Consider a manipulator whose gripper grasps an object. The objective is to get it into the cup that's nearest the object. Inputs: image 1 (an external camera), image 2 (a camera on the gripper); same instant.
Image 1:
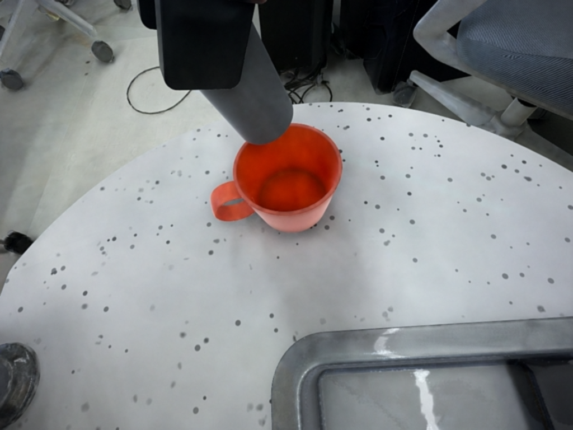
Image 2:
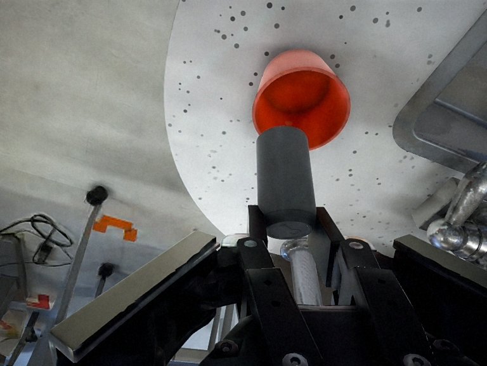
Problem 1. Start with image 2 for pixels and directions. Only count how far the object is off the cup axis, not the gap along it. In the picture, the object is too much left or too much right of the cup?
Too much left
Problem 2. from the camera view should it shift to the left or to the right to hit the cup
to the right
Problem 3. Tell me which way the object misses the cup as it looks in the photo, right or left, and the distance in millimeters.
Left, 13 millimeters
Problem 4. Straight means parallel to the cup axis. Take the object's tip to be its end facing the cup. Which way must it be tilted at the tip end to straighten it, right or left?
left
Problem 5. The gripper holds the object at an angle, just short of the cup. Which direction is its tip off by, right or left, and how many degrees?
Right, 2 degrees
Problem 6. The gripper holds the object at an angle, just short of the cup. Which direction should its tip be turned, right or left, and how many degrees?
Left, 2 degrees
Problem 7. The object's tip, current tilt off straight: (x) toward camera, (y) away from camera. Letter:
x
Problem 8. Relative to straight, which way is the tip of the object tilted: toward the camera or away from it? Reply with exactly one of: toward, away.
toward
